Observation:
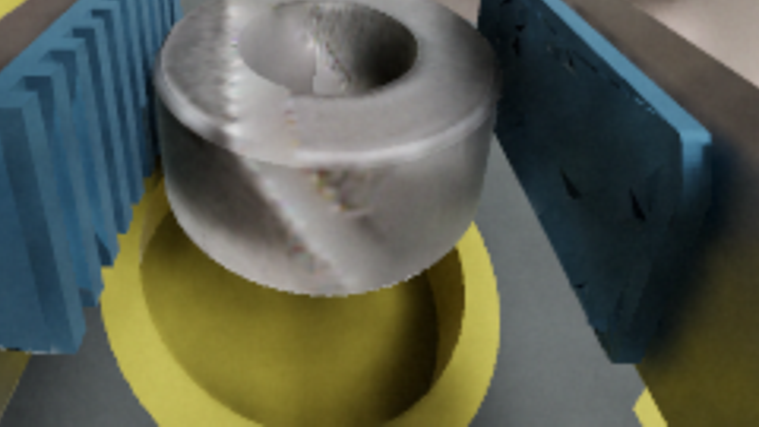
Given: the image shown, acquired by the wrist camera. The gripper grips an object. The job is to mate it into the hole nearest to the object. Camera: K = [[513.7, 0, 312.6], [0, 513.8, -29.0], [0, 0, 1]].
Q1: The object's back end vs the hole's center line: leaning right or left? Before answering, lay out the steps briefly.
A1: Leading end at x=323, y=152
10 mm back along its center line: x=325, y=92
If it were straight, that would be at x=340, y=97
The difference has a component of 15.8 px left
At about 7.57 px/mm, that's 15.8 / 7.57 = 2.1 mm
Its back end leans asin(2.1 / 10) = 12° that way, so its leading end points right
Final answer: left
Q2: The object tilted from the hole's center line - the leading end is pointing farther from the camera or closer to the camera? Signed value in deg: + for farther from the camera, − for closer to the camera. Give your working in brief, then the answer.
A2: Leading end at x=323, y=152
10 mm back along its center line: x=325, y=92
If it were straight, that would be at x=340, y=97
The difference has a component of 1.2 px farther from the camera
At about 4.77 px/mm, that's 1.2 / 4.77 = 0.3 mm
Its back end leans asin(0.3 / 10) = 2° that way, so its leading end points closer to the camera
Final answer: -2
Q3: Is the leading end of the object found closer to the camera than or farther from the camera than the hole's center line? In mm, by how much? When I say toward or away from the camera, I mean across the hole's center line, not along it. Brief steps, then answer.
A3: Leading end at x=323, y=152, hole at x=307, y=233
Gap along the axis ≈ 8.2 mm
Pushed straight in, it lands at x=310, y=192
Its miss has a component of 39.6 px farther from the camera
Scale that way ≈ 5.91 px/mm
Offset = 39.6 / 5.91 = 6.7 mm
Final answer: 6.7 mm farther
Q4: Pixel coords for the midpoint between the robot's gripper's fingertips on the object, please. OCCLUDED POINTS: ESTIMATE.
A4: x=325, y=16
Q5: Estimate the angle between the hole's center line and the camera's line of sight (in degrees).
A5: 38
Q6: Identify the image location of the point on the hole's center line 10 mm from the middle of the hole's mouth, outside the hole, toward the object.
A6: x=324, y=182
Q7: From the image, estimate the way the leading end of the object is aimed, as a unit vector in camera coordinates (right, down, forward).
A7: [-0.02, 0.93, 0.38]
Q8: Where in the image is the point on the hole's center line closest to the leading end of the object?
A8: x=321, y=191
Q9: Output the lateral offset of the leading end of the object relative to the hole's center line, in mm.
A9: 6.8
